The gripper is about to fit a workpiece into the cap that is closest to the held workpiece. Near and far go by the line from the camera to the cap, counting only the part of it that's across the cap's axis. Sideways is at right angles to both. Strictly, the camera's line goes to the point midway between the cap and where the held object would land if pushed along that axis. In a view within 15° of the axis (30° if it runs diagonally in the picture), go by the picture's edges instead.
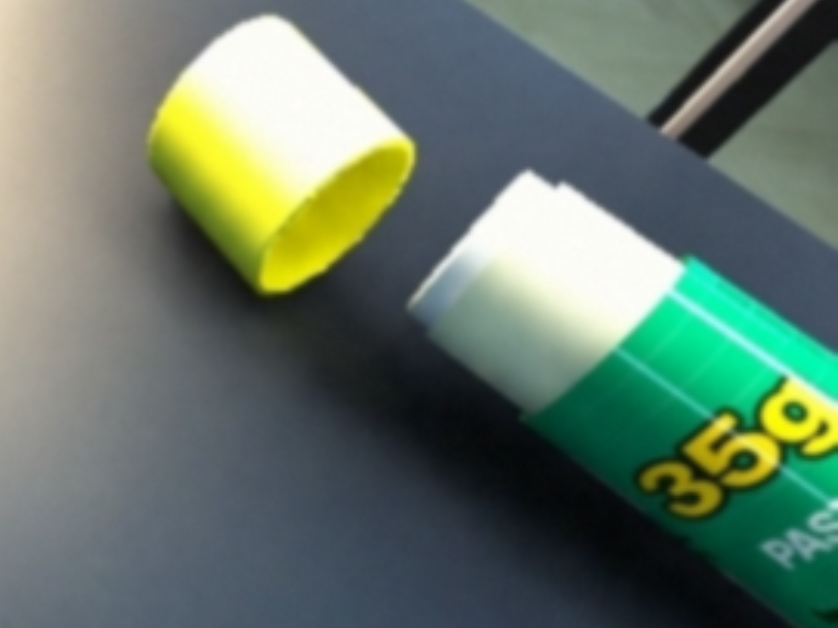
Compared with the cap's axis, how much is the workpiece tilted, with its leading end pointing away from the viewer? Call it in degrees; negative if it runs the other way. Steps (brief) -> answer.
If it were straight, the workpiece would be seen about 76° from end-on
It's seen about 88° from end-on
Its back end leans 88 - 76 = 12° away from the viewer, so its leading end points toward the viewer
Answer: -12
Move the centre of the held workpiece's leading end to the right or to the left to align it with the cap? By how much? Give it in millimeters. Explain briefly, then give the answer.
Leading end at x=462, y=243, cap at x=333, y=223
Gap along the axis ≈ 14.4 mm
Pushed straight in, it lands at x=400, y=181
Its miss has a component of 77.6 px to the right
Scale that way ≈ 7.22 px/mm
Offset = 77.6 / 7.22 = 10.7 mm
Answer: Left, 10.7 mm
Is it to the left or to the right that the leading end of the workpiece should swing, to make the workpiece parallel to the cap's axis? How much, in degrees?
Right, 8 degrees
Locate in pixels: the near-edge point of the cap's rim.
x=307, y=202
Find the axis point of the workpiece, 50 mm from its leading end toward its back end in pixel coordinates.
x=750, y=451
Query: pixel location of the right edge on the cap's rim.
x=407, y=150
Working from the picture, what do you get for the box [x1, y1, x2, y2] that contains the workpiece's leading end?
[404, 169, 526, 310]
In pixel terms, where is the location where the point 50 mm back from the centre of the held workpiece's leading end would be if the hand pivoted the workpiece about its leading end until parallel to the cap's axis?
x=714, y=495
